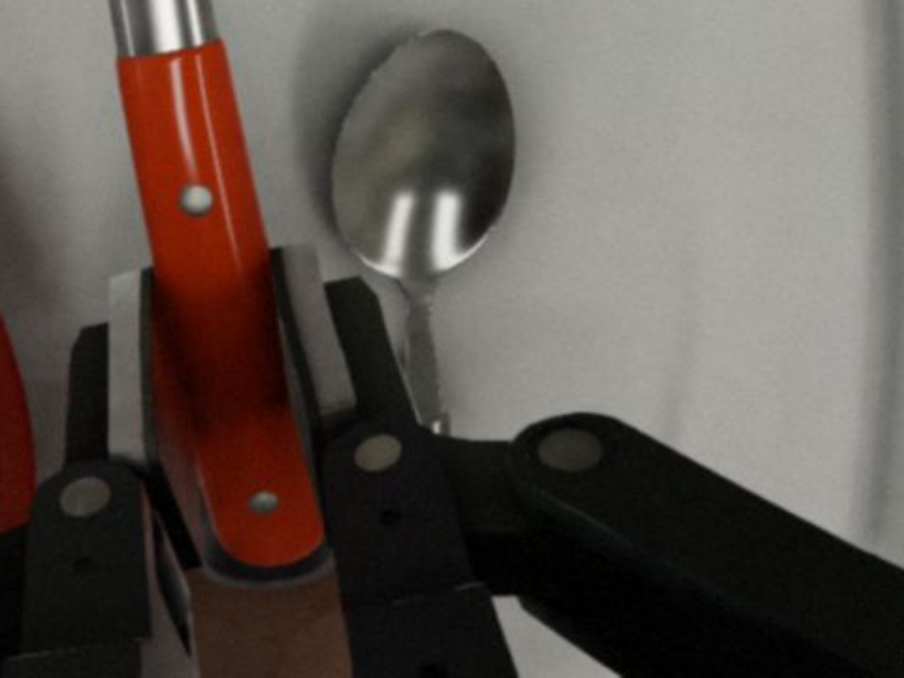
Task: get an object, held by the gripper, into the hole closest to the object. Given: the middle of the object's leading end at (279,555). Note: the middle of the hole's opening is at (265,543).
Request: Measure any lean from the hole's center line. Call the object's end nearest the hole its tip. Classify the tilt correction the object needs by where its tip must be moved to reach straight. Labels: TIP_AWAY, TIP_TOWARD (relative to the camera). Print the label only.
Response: TIP_AWAY

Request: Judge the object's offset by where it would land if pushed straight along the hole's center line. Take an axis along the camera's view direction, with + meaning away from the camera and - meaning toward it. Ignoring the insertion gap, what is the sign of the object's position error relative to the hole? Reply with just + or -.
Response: -

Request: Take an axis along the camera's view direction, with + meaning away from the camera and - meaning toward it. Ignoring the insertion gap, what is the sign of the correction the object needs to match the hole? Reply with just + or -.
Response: +
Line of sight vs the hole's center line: 35 degrees

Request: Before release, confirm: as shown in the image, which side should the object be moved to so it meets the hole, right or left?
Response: Left

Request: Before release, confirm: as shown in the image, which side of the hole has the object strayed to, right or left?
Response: Right
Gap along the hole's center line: 11.6 mm
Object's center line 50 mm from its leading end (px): (219,296)

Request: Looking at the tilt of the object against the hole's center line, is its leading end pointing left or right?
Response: Right

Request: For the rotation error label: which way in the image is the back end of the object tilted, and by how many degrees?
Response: Left, 11°
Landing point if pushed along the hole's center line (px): (277,591)
